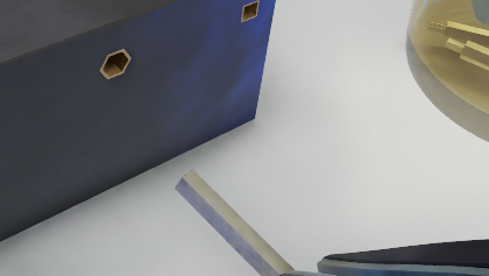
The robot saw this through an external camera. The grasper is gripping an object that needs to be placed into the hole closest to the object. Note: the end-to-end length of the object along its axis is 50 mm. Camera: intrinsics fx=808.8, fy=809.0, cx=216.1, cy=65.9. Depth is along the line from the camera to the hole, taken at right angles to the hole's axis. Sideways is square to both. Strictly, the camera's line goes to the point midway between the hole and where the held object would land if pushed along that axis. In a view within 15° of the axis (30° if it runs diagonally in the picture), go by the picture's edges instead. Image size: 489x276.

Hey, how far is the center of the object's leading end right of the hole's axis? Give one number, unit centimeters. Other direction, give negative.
-0.53
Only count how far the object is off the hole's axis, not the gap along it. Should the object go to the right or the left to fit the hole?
It should go to the right.
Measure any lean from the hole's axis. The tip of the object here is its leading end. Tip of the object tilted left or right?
Left
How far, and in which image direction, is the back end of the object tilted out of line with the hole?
2.7° to the right
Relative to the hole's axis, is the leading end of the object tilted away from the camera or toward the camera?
toward
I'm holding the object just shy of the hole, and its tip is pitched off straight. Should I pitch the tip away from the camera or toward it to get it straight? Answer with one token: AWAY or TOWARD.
AWAY
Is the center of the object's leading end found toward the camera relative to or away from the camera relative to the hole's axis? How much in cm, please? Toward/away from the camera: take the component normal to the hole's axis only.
away, 0.05 cm
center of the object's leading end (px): (185, 180)
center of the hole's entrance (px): (115, 64)
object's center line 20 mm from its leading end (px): (263, 258)
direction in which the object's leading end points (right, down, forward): [-0.69, -0.63, 0.36]
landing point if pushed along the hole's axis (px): (97, 83)
